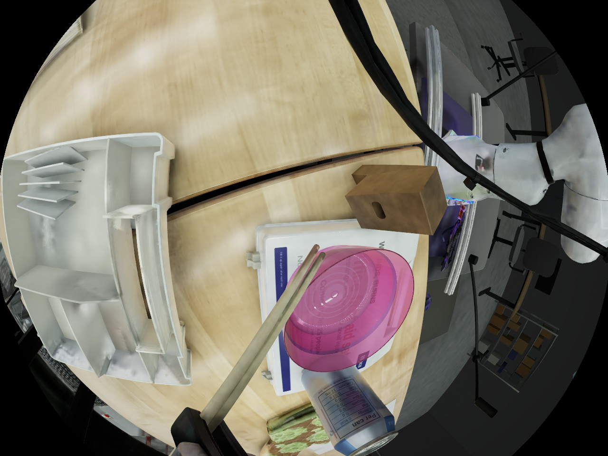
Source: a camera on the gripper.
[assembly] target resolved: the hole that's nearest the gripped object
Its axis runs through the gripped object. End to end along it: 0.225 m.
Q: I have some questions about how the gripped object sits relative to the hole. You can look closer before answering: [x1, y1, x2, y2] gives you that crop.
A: [230, 160, 420, 350]
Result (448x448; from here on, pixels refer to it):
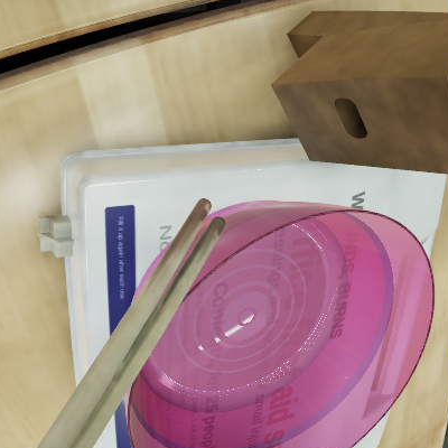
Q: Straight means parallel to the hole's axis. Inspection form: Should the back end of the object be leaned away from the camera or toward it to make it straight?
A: The back end should be leaned 10° away from the camera.
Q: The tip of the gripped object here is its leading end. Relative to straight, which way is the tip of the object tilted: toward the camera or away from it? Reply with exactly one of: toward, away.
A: away
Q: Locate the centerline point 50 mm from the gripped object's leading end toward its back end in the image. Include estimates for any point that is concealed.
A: [108, 380]
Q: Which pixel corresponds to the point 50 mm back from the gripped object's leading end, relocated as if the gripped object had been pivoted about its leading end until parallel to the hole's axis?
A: [68, 350]
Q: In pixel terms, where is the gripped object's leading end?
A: [214, 210]
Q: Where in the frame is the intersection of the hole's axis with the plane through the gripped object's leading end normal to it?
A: [241, 238]
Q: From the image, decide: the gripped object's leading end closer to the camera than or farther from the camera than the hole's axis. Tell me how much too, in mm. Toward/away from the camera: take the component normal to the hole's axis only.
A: closer, 0.7 mm
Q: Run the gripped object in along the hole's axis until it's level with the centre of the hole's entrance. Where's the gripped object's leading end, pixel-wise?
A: [327, 94]
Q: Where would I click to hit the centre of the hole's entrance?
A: [350, 118]
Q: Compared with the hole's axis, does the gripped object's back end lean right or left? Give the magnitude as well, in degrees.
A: right, 13 deg
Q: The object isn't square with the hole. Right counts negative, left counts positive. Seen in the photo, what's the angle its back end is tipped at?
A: -13°
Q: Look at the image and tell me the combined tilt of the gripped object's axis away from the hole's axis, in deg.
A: 16 deg
